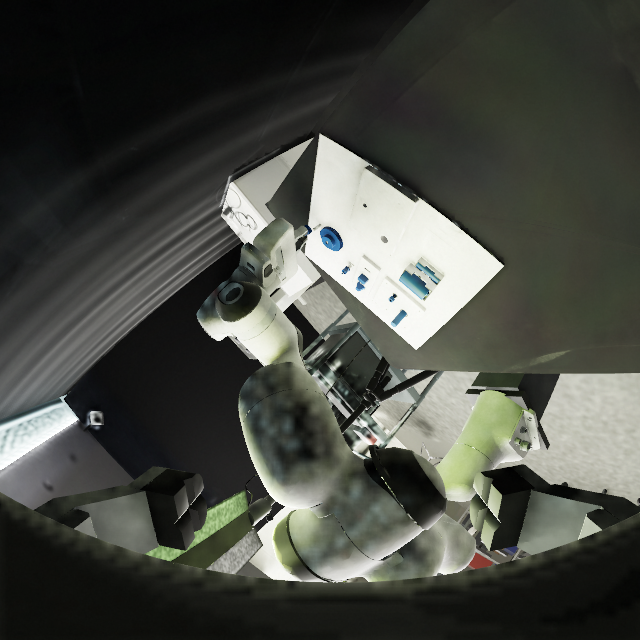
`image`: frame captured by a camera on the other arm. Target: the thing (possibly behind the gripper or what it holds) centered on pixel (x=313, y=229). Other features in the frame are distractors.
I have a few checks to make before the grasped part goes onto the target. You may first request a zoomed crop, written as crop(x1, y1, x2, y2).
crop(270, 180, 370, 280)
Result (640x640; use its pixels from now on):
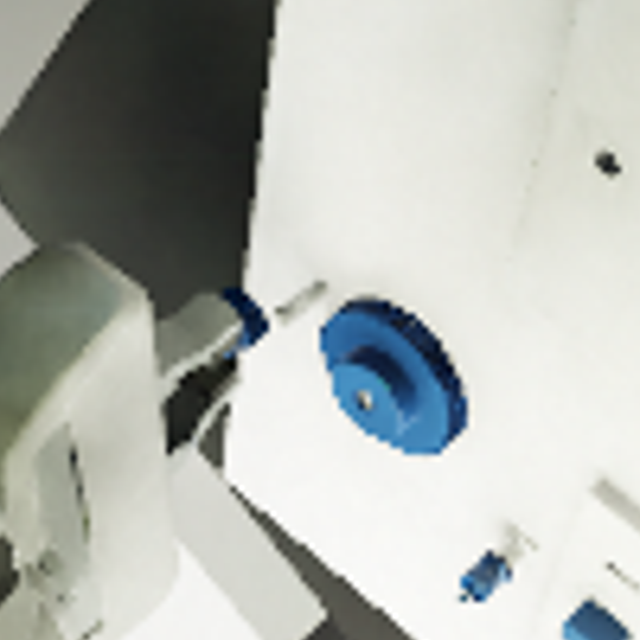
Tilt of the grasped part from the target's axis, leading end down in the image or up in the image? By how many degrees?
Can't tell exactly from this view: somewhere between 26° up and 3° down. I'd look again from closer, or from another side.
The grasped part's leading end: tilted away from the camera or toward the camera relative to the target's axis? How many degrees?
Can't tell exactly from this view: somewhere between 30° toward and 1° toward. I'd look again from closer, or from another side.
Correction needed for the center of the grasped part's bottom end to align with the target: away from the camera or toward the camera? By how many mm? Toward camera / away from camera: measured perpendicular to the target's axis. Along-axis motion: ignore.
Hard to tell from this view: somewhere between 8.0 mm toward and 10.0 mm away. I'd look again from closer, or from another side.
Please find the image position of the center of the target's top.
[280, 318]
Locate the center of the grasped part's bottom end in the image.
[249, 309]
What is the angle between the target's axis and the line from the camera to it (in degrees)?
59°
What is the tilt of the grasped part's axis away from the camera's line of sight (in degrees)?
67°
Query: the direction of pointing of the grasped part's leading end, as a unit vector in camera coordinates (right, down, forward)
[0.68, -0.70, 0.23]
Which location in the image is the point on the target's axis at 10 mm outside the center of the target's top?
[260, 333]
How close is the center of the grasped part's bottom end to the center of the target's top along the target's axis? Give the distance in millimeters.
Can't tell exactly from this far: about 0 to 35 mm. A closer look would settle it.
